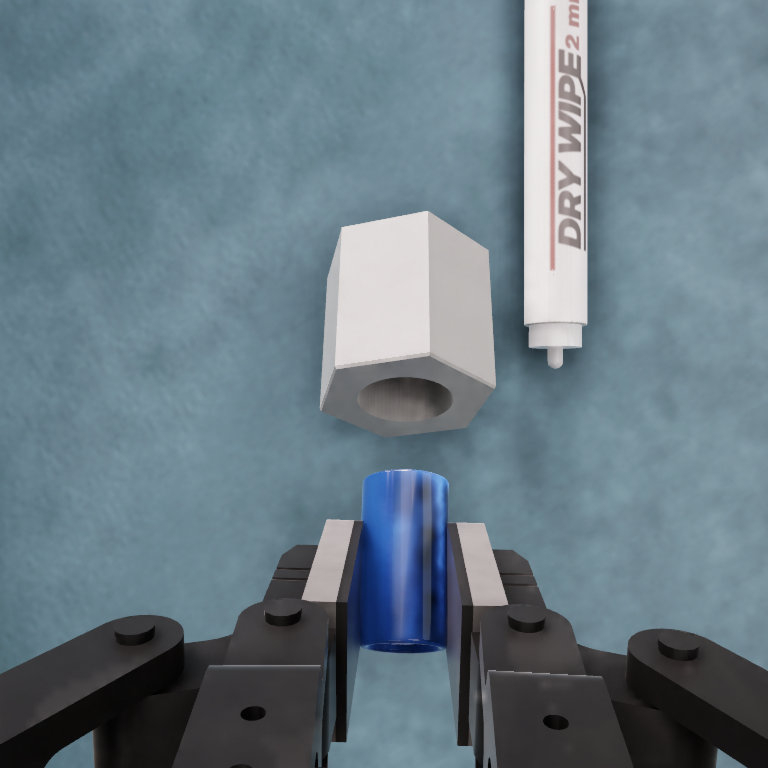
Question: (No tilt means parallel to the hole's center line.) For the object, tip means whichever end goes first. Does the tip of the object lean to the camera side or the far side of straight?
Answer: It leans to the camera side, by 4°.
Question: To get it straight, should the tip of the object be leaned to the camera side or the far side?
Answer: Lean it 4° to the far side.
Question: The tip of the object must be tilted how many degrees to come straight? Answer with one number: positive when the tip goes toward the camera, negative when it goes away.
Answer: -4°
